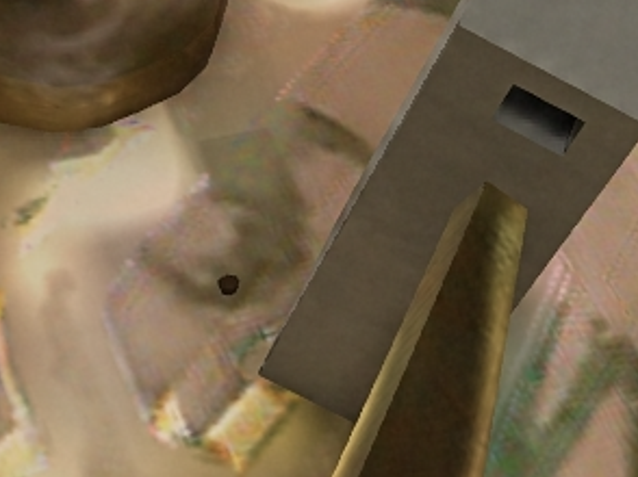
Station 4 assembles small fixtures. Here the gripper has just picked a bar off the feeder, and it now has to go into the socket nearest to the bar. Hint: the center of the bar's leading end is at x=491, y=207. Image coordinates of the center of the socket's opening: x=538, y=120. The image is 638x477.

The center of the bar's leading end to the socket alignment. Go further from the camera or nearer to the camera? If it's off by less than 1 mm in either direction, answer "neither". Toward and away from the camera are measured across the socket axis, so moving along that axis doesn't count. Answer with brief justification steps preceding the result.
Leading end at x=491, y=207, socket at x=538, y=120
Gap along the axis ≈ 15.2 mm
Pushed straight in, it lands at x=536, y=97
Its miss has a component of 20.8 px nearer to the camera
Scale that way ≈ 7.38 px/mm
Offset = 20.8 / 7.38 = 2.8 mm
Answer: further

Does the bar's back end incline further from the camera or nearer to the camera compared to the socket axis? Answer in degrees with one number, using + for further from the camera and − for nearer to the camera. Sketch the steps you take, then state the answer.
Leading end at x=491, y=207
20 mm back along its center line: x=444, y=368
If it were straight, that would be at x=418, y=385
The difference has a component of 23.1 px nearer to the camera
At about 7.7 px/mm, that's 23.1 / 7.7 = 3.0 mm
Its back end leans asin(3.0 / 20) = 9° that way, so its leading end points further from the camera
Answer: -9

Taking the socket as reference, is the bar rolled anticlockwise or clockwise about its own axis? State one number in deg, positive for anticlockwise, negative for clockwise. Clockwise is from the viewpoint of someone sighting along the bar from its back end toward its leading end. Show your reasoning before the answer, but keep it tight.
Across its leading end, its midline runs from x=470, y=191 to x=512, y=223
Matched to the socket, that would run from x=466, y=195 to x=516, y=219
So it's rolled about 15° clockwise
Answer: -15

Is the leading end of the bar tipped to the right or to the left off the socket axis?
left

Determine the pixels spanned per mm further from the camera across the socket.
7.3

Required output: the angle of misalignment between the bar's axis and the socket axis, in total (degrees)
10°
